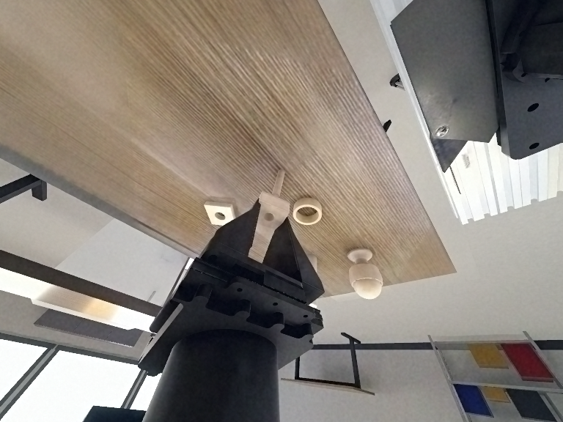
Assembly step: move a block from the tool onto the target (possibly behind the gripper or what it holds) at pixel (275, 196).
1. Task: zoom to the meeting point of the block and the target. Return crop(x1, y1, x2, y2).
crop(230, 150, 330, 250)
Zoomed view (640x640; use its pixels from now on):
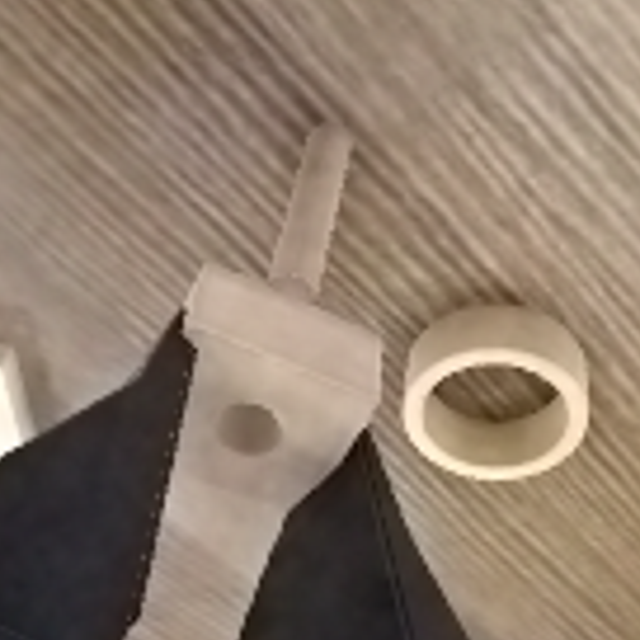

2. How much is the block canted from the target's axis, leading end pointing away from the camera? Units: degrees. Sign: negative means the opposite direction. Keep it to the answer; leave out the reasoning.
3

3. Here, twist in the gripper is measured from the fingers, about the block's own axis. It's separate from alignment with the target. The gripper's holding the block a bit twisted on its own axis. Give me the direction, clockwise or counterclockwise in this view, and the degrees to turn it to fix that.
Clockwise, 12°

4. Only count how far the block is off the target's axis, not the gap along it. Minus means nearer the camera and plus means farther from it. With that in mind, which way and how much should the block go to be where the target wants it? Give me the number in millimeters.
-2.9 mm

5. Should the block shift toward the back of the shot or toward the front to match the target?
Toward the front

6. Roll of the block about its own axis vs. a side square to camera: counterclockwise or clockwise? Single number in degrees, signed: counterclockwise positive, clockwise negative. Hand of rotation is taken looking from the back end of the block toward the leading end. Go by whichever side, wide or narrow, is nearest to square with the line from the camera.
-14

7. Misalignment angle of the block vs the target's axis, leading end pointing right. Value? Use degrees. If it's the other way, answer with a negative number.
-2

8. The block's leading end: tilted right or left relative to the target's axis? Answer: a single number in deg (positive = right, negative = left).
-2
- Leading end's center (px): [262, 363]
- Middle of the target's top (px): [289, 295]
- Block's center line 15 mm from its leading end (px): [249, 426]
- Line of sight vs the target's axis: 39 degrees
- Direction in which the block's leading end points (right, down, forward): [0.08, -0.64, 0.76]
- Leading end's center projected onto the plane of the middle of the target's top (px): [277, 306]
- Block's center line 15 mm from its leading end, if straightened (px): [244, 429]
